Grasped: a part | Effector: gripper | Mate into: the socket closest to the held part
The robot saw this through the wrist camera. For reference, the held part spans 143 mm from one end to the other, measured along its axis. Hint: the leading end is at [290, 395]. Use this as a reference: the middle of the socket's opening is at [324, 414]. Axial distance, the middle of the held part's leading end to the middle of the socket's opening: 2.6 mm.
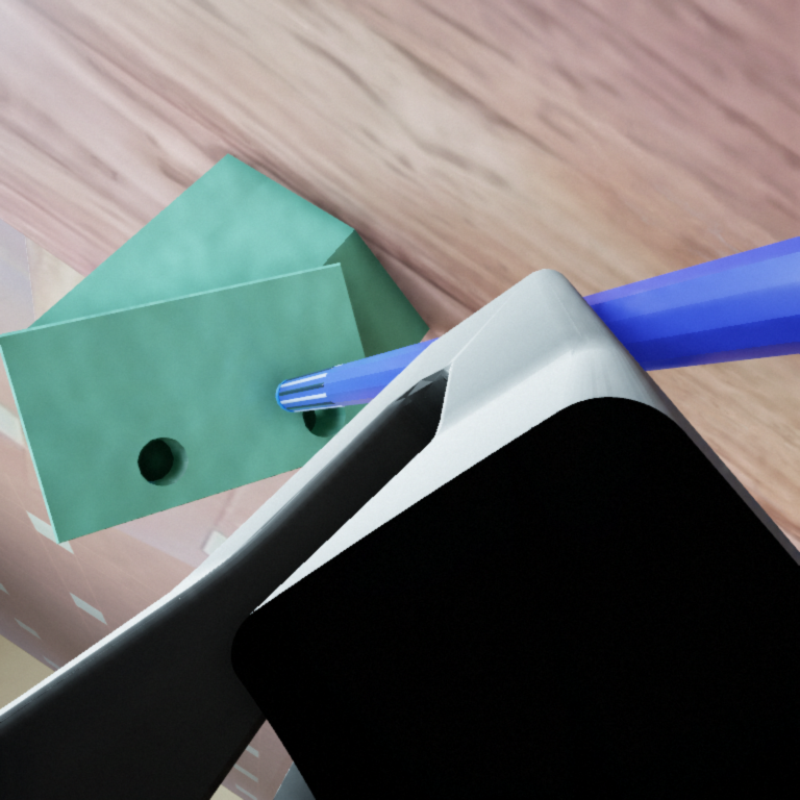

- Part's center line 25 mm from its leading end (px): [323, 389]
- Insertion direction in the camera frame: [-0.40, 0.05, 0.92]
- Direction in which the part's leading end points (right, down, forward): [-0.36, 0.04, 0.93]
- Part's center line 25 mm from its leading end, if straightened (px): [329, 388]
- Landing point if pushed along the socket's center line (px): [287, 396]
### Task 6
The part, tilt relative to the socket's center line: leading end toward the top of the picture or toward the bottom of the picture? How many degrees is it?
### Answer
0 degrees
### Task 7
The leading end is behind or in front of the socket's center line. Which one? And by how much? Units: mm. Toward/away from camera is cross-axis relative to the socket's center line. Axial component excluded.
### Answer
7.3 mm in front
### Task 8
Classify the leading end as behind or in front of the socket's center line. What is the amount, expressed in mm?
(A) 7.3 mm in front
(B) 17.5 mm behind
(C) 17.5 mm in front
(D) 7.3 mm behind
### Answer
A
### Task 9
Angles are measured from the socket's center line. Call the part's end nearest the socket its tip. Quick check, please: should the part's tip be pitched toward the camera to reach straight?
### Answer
Yes
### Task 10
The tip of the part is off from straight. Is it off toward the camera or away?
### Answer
away
